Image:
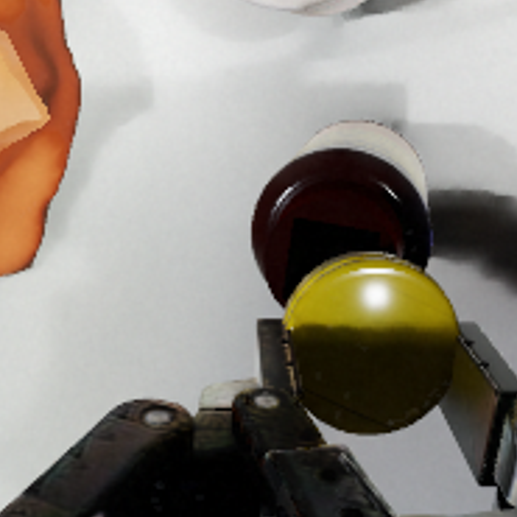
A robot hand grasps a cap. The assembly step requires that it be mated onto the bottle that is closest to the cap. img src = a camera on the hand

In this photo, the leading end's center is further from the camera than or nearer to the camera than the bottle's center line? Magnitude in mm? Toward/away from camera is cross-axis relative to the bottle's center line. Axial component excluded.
Further, 12.0 mm
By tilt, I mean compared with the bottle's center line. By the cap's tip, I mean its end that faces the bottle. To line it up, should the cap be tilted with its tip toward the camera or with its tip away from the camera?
Tilt it 11.4° with its tip toward the camera.
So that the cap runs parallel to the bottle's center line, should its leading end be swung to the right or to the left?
Right
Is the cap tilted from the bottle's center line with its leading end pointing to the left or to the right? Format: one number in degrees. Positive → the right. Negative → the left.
-9.4
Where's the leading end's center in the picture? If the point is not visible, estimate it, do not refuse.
[364, 335]
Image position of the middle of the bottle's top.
[330, 266]
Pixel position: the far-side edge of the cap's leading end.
[345, 414]
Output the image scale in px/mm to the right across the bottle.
4.2
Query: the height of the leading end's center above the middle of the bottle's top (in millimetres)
7.5 mm
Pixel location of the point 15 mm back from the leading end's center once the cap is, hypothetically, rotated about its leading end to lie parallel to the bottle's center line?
[360, 361]
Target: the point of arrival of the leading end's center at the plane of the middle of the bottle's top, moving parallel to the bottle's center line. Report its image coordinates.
[366, 323]
